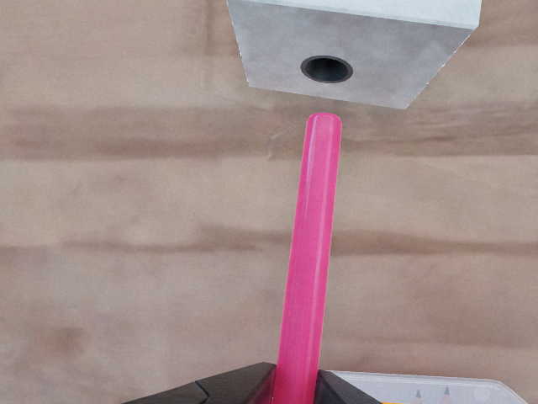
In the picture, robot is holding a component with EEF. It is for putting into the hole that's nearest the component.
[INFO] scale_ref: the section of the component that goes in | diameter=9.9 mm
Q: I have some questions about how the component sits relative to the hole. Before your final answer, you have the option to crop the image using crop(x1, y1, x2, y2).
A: crop(180, 40, 470, 330)
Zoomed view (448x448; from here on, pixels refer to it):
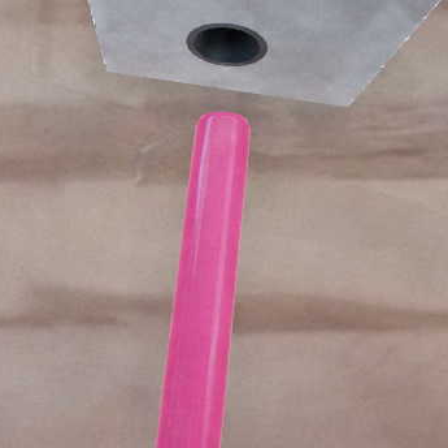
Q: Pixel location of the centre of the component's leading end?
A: (223, 120)
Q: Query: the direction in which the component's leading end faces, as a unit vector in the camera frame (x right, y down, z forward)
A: [0.12, -0.99, 0.10]
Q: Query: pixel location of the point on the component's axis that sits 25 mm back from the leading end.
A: (208, 262)
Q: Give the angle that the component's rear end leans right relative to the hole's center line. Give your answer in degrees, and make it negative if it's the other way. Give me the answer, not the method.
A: +3
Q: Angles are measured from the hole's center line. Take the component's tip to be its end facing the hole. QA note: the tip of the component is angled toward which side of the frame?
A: Left
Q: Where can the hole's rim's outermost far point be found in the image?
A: (223, 62)
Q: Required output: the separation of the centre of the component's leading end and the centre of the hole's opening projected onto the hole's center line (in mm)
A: 14
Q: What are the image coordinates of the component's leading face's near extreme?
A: (225, 109)
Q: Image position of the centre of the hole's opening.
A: (226, 46)
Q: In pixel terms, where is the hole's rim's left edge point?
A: (193, 42)
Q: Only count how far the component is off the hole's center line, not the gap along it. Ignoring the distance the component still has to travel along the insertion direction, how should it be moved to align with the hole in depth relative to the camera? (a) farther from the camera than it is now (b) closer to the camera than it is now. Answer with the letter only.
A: a
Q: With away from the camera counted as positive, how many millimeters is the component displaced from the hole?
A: -1 mm
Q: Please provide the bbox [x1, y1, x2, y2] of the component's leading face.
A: [196, 109, 251, 130]
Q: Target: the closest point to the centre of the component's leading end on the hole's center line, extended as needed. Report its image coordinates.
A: (213, 120)
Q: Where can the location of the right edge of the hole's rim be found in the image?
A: (259, 50)
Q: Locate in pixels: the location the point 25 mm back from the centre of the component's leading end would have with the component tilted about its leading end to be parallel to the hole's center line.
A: (199, 260)
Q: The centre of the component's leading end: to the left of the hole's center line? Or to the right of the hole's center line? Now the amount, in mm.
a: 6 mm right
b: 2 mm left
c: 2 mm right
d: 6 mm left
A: c
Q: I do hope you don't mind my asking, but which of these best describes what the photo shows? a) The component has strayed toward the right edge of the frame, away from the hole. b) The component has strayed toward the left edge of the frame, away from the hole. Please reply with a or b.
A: a
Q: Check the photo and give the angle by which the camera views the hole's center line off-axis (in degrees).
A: 61
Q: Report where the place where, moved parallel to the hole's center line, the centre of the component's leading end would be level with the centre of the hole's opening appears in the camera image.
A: (236, 45)
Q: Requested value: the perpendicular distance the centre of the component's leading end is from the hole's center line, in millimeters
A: 2
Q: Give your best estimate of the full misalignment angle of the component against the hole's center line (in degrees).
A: 3
